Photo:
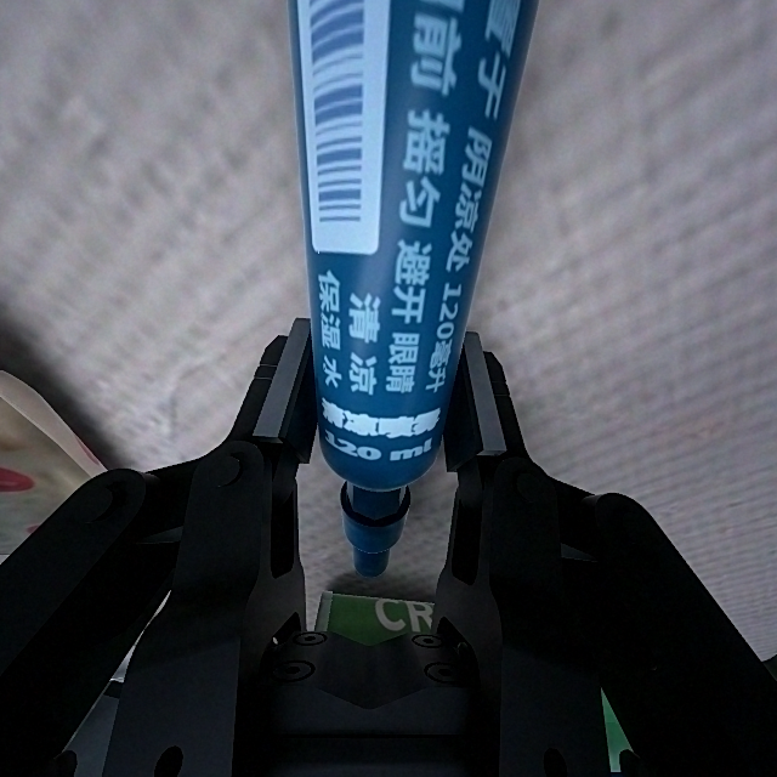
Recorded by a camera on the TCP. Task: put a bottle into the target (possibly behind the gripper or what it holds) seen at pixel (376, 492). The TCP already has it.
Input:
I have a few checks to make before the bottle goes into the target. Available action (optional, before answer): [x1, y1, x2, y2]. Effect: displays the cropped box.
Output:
[260, 290, 580, 610]
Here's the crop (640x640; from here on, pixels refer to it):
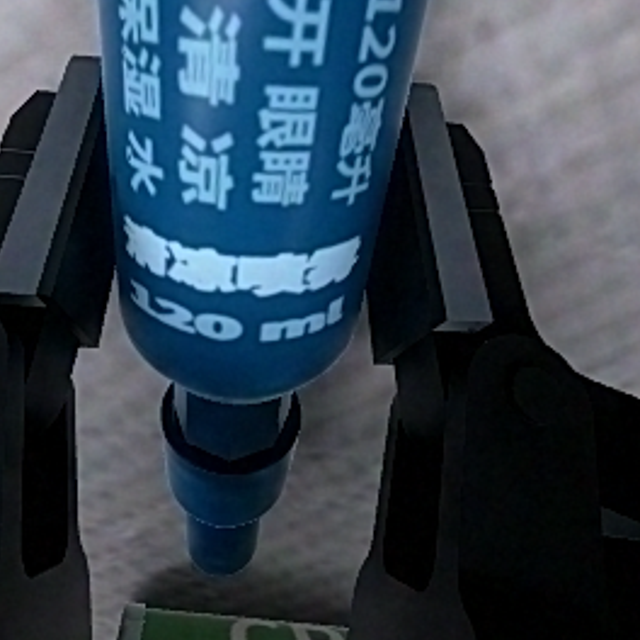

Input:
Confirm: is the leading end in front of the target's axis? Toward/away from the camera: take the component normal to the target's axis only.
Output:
yes

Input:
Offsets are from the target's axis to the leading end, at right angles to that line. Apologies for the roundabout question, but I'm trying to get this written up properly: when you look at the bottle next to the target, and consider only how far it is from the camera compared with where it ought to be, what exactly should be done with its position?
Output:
Move it farther from the camera

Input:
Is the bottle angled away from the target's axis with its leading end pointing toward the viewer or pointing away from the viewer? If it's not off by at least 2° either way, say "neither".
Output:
neither
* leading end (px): [232, 406]
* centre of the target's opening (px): [232, 406]
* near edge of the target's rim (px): [227, 463]
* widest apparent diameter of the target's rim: 119 px
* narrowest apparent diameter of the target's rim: 102 px
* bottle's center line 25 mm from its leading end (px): [239, 305]
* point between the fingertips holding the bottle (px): [251, 135]
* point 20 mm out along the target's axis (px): [237, 329]
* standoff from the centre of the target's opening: 1.9 mm
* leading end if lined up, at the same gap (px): [232, 399]
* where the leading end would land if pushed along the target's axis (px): [231, 413]
